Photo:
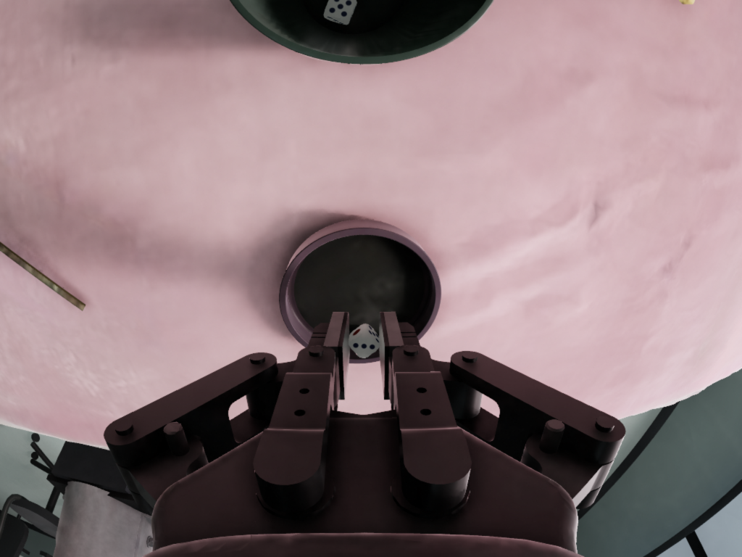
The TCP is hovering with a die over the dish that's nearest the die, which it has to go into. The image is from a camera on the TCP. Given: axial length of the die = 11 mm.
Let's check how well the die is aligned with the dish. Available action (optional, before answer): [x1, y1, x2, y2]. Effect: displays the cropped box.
[230, 140, 480, 390]
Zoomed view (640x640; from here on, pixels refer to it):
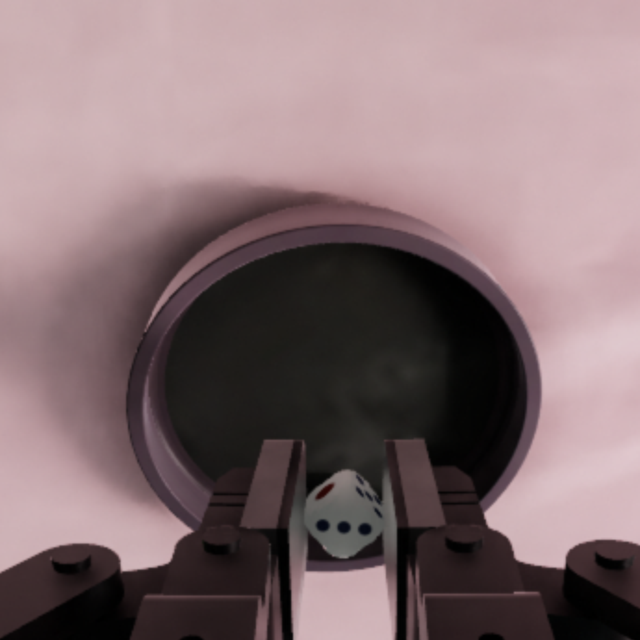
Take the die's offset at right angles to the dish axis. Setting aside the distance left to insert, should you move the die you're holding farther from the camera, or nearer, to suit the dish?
Nearer
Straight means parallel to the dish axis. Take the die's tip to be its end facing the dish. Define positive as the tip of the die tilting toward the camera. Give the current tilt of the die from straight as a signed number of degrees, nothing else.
-16
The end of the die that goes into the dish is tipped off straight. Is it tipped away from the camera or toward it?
away
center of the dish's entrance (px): (336, 420)
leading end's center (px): (345, 500)
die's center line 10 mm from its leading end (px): (343, 525)
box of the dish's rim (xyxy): [143, 244, 526, 561]
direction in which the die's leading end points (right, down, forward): [0.00, -0.27, 0.96]
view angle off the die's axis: 25°
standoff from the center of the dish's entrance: 23.8 mm
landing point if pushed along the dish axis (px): (335, 424)
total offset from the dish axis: 0.8 mm
